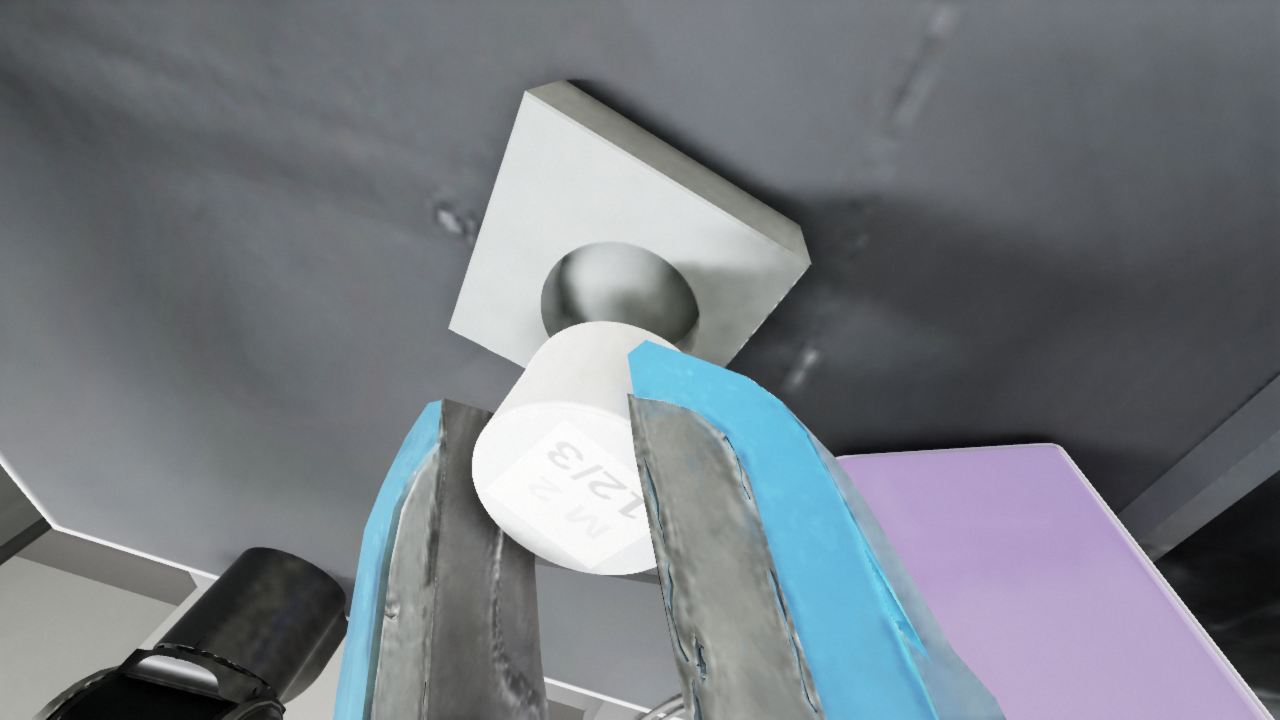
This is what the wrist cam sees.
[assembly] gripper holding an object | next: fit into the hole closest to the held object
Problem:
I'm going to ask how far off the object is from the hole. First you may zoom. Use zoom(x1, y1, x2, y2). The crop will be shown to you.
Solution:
zoom(450, 120, 860, 530)
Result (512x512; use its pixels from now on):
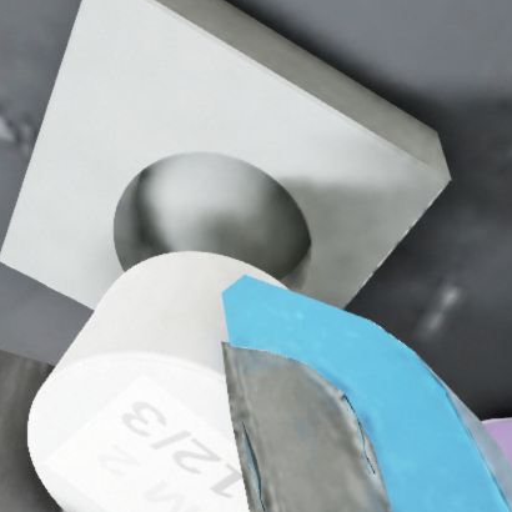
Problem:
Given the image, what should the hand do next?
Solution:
Tilt the object's back end 3° to the right and 3° away from the viewer, pivoting on its leading end. Move the object 7 mm to the left. Then push it straight in.
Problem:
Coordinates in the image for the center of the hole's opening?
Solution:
(210, 249)
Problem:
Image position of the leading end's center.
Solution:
(208, 358)
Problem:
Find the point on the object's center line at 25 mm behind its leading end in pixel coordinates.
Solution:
(165, 464)
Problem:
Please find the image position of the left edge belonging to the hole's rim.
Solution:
(114, 213)
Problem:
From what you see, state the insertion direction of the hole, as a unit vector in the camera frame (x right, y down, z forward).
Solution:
[0.17, -0.56, 0.81]
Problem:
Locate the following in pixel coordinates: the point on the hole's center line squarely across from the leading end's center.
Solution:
(171, 342)
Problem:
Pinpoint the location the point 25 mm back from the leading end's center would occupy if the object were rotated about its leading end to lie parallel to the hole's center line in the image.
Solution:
(170, 473)
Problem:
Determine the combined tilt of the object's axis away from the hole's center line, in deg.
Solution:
4°
